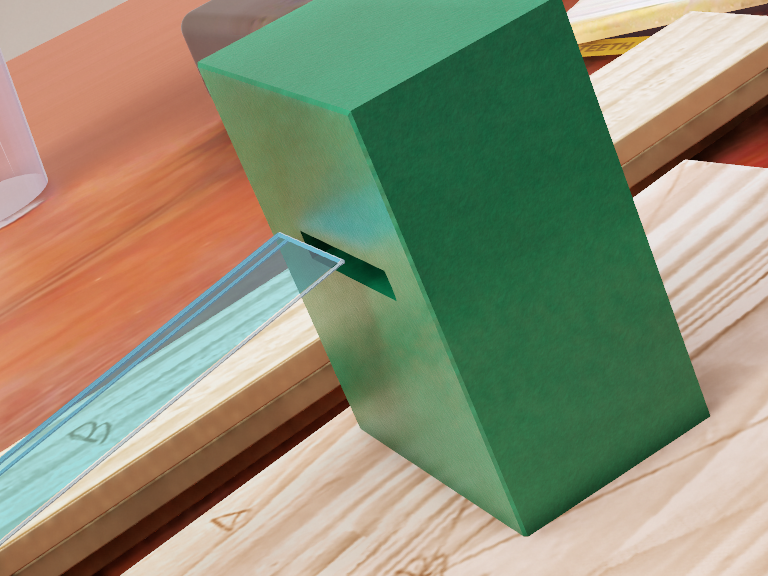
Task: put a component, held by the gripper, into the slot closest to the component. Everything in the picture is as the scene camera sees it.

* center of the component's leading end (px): x=311, y=245
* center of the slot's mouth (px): x=346, y=264
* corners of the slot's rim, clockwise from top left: x=299, y=230, x=384, y=271, x=397, y=301, x=311, y=258
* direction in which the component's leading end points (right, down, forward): [0.75, -0.62, 0.22]
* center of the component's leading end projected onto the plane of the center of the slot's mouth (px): x=322, y=239
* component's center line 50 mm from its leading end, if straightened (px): x=89, y=374
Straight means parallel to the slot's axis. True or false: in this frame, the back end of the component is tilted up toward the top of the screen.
False
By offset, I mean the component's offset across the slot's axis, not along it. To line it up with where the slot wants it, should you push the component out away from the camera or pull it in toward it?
Pull in
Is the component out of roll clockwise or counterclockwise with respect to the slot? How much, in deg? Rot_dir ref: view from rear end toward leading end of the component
counterclockwise, 2.9°
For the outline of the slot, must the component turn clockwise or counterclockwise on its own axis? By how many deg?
clockwise, 2.9°
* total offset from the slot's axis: 8.8 mm
